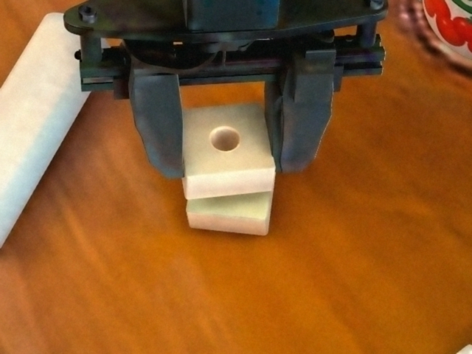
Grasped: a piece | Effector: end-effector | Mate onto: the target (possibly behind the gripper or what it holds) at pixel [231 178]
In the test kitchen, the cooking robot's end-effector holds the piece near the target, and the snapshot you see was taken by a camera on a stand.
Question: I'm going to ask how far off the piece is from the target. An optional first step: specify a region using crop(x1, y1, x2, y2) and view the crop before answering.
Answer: crop(170, 60, 340, 230)
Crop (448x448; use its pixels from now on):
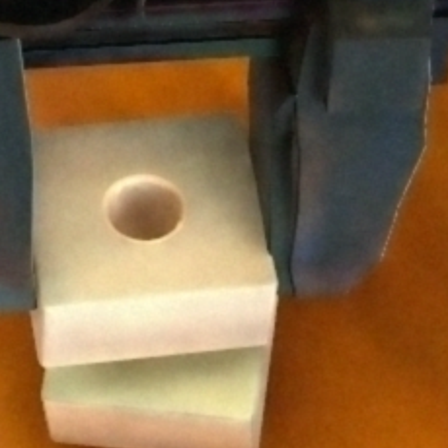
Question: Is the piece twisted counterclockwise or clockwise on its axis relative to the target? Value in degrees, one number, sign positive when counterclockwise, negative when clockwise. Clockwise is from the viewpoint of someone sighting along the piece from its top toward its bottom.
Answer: 17
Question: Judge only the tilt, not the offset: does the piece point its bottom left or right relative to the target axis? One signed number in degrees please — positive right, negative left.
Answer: -7
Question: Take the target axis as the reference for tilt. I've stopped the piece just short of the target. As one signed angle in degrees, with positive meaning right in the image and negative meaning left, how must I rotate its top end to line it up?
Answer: -7°
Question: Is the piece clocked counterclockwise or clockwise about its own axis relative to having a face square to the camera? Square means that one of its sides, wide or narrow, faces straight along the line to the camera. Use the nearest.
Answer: Counterclockwise
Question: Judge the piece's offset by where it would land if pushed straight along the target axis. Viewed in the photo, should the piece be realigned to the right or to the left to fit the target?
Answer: Right
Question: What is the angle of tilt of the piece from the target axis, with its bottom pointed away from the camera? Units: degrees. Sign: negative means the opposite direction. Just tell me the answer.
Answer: -9
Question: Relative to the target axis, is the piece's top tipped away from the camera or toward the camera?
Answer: Away
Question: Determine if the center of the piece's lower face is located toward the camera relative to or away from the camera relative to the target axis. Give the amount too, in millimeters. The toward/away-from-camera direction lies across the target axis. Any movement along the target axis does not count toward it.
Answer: Away, 3.7 mm
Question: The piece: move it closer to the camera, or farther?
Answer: Closer
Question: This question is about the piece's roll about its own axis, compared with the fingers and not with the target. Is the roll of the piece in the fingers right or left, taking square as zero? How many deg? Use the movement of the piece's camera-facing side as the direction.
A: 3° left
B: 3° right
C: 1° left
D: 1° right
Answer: B
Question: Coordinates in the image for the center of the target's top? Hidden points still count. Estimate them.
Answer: [161, 311]
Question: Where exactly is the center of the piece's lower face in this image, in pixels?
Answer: [138, 268]
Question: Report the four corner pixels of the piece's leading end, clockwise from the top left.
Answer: [10, 193], [232, 171], [270, 346], [39, 370]
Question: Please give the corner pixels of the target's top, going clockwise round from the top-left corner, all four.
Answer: [70, 203], [281, 225], [255, 423], [37, 400]
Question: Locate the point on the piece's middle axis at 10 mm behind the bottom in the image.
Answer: [142, 226]
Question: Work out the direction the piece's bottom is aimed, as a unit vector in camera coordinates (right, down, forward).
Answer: [-0.06, 0.56, 0.83]
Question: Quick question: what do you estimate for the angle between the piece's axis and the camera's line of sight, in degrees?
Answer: 35°
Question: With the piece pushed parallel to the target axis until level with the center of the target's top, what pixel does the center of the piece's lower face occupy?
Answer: [140, 289]
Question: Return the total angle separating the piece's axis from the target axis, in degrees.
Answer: 11°
